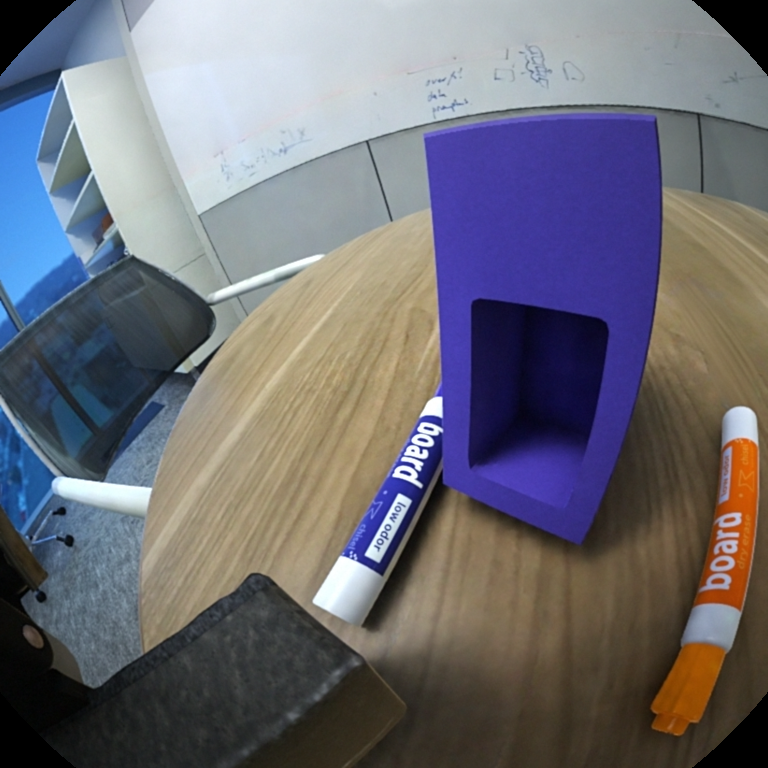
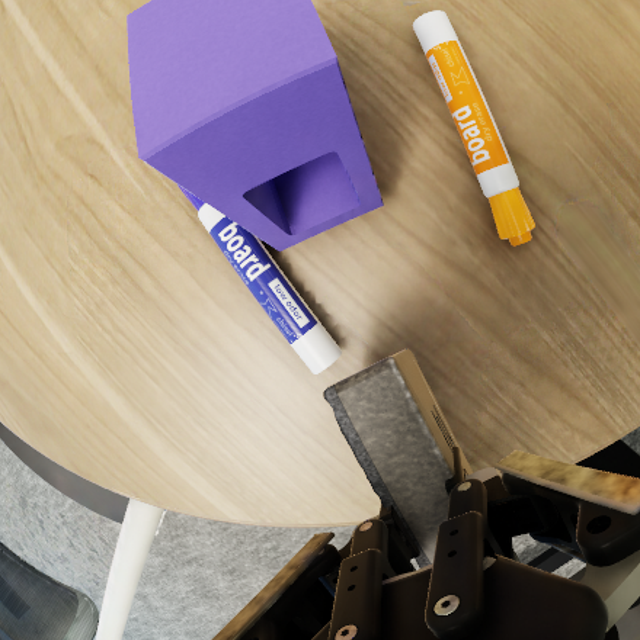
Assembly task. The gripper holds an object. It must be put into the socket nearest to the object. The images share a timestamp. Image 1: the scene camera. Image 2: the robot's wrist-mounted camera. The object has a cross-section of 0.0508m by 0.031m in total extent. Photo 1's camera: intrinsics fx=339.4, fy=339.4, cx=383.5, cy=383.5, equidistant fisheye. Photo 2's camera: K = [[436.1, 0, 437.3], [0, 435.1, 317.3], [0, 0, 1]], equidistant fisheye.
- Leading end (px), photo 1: (344, 653)
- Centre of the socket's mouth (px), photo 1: (527, 413)
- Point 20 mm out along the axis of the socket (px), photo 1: (488, 460)
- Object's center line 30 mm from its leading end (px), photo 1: (251, 733)
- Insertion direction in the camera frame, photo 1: [0.68, -0.40, 0.61]
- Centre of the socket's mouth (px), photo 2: (309, 199)
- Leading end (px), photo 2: (369, 366)
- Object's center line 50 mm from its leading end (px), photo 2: (424, 472)
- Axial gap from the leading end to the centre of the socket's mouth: 61.4 mm
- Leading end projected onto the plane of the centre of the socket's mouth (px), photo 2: (316, 232)
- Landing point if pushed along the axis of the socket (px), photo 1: (492, 499)

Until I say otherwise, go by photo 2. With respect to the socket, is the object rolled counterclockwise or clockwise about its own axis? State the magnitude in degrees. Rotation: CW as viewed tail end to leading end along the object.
Counterclockwise, 5 deg

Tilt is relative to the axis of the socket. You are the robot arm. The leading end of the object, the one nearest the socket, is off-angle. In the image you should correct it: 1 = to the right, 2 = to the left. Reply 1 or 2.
1

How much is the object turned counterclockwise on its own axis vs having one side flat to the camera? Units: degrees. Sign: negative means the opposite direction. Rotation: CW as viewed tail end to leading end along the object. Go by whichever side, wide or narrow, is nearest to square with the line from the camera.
13

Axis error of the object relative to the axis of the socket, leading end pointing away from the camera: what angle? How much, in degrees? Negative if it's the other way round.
-1

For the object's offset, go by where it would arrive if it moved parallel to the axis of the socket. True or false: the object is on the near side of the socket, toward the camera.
False
